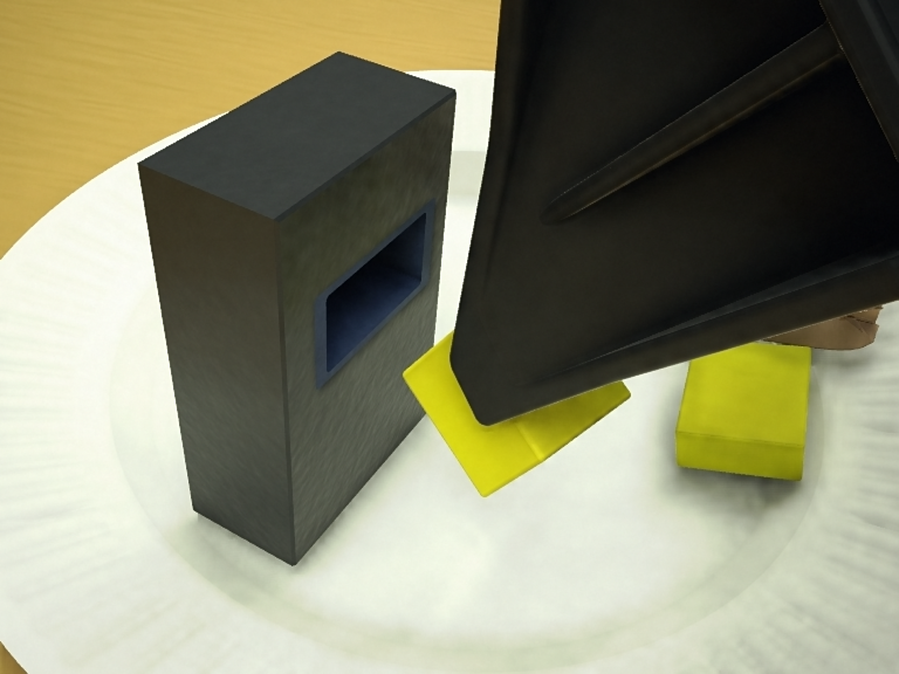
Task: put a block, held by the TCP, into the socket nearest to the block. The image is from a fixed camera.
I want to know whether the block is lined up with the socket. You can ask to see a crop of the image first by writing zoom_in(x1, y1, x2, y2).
zoom_in(200, 30, 710, 540)
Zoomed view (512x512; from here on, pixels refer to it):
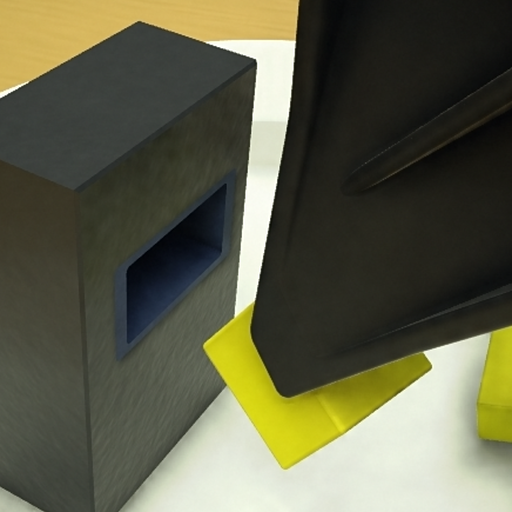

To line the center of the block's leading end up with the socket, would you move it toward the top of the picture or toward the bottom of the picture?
Down

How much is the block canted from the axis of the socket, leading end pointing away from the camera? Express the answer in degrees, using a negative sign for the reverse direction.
-10

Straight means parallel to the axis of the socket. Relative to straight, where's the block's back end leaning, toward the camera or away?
It's leaning away from the camera.

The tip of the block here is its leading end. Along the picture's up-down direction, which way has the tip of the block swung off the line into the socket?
Upward

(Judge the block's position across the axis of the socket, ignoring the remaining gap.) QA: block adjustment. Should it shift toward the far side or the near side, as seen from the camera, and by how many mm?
Near side, 2.8 mm

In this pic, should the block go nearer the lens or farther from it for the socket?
Nearer

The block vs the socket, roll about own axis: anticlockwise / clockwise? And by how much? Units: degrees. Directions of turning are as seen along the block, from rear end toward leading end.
Clockwise, 10°

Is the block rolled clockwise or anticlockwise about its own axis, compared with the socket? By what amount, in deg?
Clockwise, 10°

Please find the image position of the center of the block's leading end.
(280, 297)

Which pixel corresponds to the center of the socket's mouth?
(178, 261)

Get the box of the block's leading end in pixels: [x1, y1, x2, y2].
[199, 252, 356, 346]

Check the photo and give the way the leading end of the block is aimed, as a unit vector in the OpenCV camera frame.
[-0.55, -0.82, 0.13]

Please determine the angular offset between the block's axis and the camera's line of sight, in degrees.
83°

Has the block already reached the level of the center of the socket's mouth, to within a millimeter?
No

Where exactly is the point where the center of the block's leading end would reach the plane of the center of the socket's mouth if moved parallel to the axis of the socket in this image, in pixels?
(187, 257)
